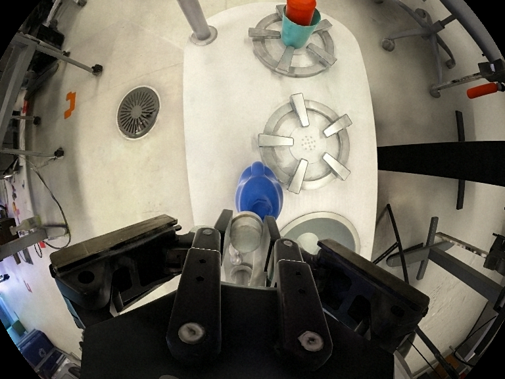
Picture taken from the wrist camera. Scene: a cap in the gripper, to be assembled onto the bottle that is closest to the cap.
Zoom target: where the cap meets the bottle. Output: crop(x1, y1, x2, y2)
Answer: crop(200, 170, 300, 270)
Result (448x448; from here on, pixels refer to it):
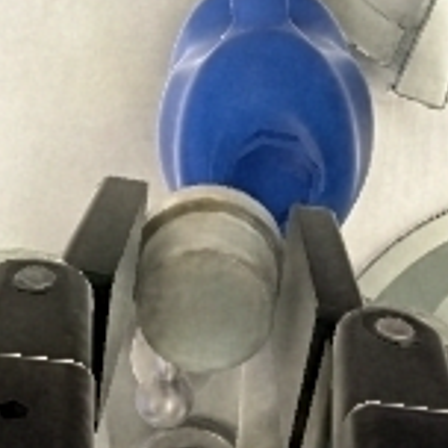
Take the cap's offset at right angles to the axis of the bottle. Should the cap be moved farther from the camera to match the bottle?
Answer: No
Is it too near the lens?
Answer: No
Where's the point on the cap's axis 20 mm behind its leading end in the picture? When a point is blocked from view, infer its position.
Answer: x=205, y=303
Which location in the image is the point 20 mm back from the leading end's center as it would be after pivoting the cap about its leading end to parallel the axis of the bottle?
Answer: x=202, y=304
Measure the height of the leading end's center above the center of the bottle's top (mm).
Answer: 31.3 mm
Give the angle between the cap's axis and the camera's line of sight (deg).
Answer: 19 deg
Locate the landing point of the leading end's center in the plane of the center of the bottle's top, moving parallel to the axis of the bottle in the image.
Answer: x=214, y=203
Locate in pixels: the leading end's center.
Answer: x=208, y=257
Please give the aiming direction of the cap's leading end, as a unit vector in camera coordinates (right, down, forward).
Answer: [-0.01, -0.14, 0.99]
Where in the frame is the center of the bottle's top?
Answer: x=271, y=185
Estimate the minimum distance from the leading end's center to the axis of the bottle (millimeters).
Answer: 11.7 mm
